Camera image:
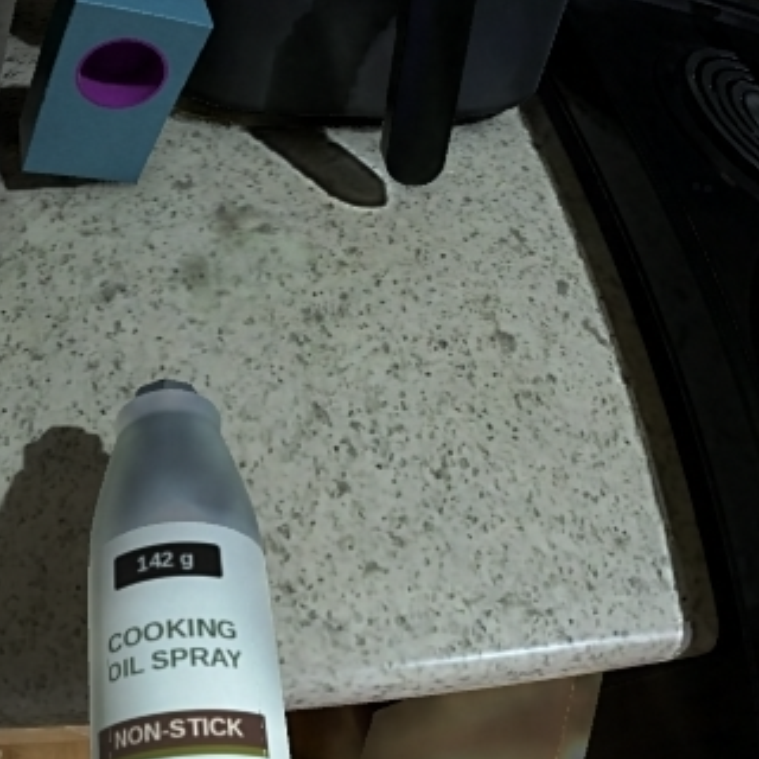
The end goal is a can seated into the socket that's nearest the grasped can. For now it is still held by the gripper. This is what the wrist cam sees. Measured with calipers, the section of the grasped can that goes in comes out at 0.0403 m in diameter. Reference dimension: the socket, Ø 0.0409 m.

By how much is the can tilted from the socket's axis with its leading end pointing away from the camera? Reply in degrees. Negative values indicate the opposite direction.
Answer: 15
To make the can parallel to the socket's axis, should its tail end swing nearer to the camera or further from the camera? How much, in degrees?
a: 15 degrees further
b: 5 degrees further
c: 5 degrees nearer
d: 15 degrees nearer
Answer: a
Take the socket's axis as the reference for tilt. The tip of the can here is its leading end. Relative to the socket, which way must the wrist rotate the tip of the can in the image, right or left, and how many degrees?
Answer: Left, 4 degrees
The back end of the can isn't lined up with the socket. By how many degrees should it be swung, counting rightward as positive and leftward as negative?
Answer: +4°
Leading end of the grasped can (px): (166, 403)
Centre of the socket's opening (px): (121, 74)
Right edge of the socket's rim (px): (164, 67)
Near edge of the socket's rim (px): (116, 42)
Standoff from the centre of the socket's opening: 186 mm
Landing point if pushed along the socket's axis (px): (112, 72)
